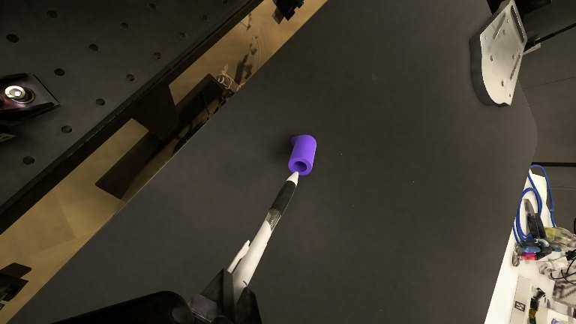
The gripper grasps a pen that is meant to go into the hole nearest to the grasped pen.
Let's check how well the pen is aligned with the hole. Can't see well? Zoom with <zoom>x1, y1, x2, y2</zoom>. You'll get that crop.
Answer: <zoom>240, 120, 340, 220</zoom>
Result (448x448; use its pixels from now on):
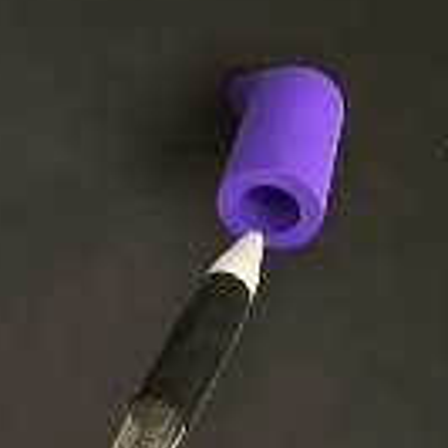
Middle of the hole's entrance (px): (268, 209)
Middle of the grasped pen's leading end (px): (255, 237)
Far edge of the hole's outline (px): (262, 232)
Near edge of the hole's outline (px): (275, 186)
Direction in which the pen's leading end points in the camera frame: [0.34, -0.53, 0.77]
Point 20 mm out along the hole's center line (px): (251, 274)
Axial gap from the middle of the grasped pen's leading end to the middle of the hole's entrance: 7.3 mm
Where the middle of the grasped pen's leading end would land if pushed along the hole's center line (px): (261, 215)

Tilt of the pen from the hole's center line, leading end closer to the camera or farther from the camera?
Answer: Farther

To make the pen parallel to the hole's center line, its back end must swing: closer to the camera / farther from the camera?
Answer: Farther

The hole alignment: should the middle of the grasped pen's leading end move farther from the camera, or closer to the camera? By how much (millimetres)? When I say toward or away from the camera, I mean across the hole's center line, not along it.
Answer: Closer, 2.2 mm

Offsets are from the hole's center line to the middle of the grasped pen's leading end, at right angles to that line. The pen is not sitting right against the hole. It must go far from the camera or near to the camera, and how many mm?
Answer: Near to the camera, by 2.2 mm.

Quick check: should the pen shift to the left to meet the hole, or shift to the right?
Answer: It should shift to the right.

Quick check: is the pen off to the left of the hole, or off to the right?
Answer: It's off to the left.
